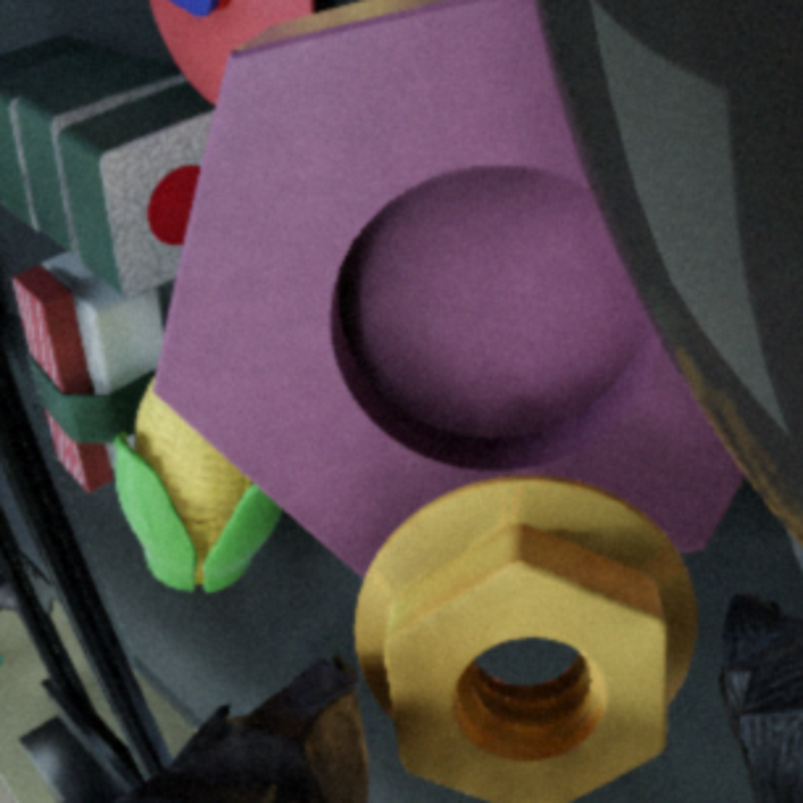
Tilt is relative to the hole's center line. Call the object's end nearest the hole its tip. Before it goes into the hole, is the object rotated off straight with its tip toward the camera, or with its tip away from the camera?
It's rotated with its tip away from the camera.

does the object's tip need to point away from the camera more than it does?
no

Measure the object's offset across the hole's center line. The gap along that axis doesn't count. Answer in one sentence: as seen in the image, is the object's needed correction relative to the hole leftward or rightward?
Its needed correction is leftward.

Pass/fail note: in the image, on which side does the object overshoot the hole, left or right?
Right

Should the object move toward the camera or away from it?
toward

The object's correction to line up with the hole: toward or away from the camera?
Toward

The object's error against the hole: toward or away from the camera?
Away
